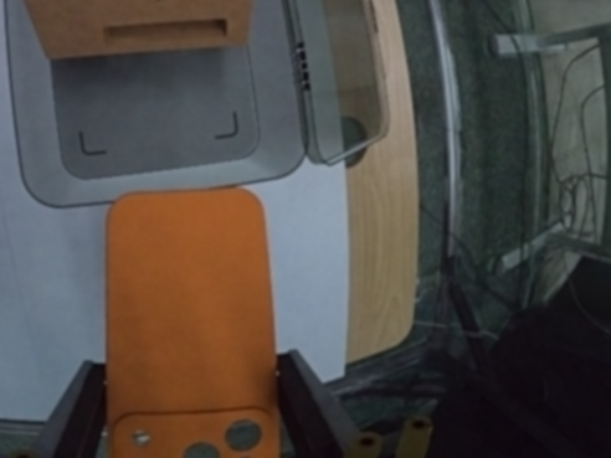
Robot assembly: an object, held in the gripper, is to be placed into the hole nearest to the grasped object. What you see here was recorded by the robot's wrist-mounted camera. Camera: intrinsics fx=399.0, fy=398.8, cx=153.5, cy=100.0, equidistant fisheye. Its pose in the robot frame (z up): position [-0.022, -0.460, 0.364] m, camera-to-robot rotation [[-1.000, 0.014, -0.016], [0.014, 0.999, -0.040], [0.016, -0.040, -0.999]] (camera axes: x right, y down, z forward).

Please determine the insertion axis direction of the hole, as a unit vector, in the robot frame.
[0.00, -0.82, -0.57]
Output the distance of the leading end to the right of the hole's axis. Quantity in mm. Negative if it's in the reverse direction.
4.9
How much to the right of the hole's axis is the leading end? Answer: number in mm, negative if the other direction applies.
4.9
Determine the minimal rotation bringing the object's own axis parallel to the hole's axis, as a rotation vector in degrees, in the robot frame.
[7, 0, 0]
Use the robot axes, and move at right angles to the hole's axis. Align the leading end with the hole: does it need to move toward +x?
yes
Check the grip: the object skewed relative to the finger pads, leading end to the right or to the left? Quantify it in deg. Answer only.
0 degrees
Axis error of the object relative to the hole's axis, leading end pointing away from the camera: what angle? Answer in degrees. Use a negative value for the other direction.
-7
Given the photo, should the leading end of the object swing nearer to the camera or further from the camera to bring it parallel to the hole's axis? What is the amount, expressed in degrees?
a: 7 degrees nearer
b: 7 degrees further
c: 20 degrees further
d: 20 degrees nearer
b
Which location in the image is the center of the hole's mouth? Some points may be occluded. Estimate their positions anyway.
(165, 31)
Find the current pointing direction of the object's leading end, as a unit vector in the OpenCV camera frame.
[-0.02, -0.87, 0.50]
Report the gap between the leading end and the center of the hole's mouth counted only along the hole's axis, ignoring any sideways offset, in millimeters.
109.5
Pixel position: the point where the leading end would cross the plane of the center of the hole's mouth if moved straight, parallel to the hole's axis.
(173, 33)
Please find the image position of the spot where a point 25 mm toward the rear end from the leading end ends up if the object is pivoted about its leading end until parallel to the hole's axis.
(187, 240)
